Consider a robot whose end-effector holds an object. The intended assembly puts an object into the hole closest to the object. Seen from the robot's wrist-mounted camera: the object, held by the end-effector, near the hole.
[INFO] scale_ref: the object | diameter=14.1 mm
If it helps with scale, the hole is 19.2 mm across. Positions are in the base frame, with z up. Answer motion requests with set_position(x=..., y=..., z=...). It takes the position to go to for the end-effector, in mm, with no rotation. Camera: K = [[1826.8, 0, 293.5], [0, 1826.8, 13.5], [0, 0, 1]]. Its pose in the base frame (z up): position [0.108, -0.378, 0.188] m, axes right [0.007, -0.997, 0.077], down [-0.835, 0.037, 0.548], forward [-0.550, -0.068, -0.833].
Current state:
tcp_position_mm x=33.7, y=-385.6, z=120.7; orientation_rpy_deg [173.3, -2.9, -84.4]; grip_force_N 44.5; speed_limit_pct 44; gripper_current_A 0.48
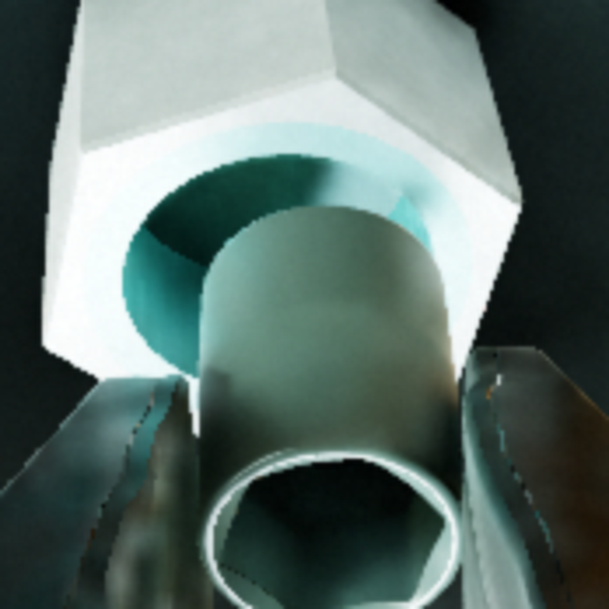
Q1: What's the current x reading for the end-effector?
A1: 33.7 mm

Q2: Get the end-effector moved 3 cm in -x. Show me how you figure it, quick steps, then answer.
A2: Now at x=33.7, y=-385.6, z=120.7
Move by x=-30.0, y=0.0, z=0.0
x: 33.7 - 30.0 = 3.7
y: -385.6 + 0.0 = -385.6
z: 120.7 + 0.0 = 120.7
Answer: set_position(x=3.7, y=-385.6, z=120.7)
